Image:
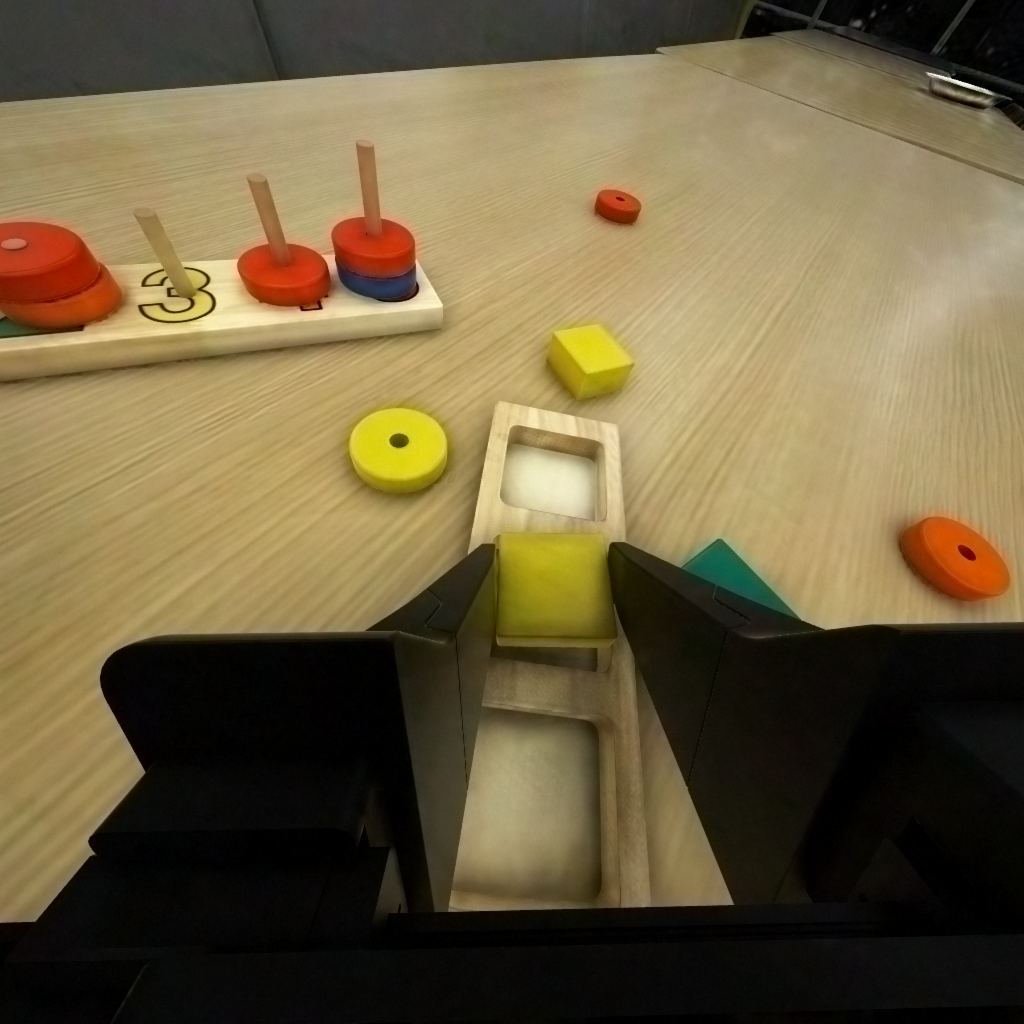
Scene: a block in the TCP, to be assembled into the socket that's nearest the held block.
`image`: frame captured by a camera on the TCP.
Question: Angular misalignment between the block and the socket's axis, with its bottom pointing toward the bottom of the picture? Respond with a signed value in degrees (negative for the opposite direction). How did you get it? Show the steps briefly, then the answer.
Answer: Bottom at (550, 594)
10 mm back along its center line: (554, 581)
If it were straight, that would be at (559, 582)
The difference has a component of 1.2 px toward the top of the picture
At about 3.38 px/mm, that's 1.2 / 3.38 = 0.4 mm
Its back end leans asin(0.4 / 10) = 2° that way, so its bottom points toward the bottom of the picture
=> 2

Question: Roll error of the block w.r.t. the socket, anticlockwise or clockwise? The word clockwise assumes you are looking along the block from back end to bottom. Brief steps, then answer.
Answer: Across its bottom, its midline runs from (498, 593) to (603, 595)
Matched to the socket, that would run from (499, 588) to (603, 599)
So it's rolled about 5° anticlockwise
=> Anticlockwise

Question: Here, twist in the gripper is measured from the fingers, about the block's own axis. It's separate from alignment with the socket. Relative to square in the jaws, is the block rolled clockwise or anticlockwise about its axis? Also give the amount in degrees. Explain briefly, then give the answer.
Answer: Across its bottom, its midline runs from (498, 593) to (603, 595)
Square in the fingers, that would run from (498, 595) to (603, 593)
So it's rolled about 2° clockwise
=> 2° clockwise
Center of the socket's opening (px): (548, 597)
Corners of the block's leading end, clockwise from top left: (500, 547), (597, 548), (610, 648), (496, 647)
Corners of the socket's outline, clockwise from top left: (493, 531), (608, 551), (612, 674), (475, 654)
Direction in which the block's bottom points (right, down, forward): [-0.01, 0.55, 0.83]
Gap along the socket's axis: 3.1 mm
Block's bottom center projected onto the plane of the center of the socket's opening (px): (548, 597)
